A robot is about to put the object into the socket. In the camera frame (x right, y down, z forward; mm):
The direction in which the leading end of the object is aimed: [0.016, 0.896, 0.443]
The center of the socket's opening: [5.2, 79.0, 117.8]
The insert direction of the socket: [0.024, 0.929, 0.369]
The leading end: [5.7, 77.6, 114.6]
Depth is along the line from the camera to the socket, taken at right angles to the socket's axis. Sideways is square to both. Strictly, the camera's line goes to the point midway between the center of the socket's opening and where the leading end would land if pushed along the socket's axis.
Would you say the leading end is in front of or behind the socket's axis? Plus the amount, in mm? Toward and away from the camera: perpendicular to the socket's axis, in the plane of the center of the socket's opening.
in front, 2.5 mm

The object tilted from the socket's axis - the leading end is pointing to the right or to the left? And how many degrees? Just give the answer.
left, 0.6°

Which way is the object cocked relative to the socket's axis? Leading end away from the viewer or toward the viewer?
away

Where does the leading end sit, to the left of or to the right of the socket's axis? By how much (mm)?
right, 0.6 mm
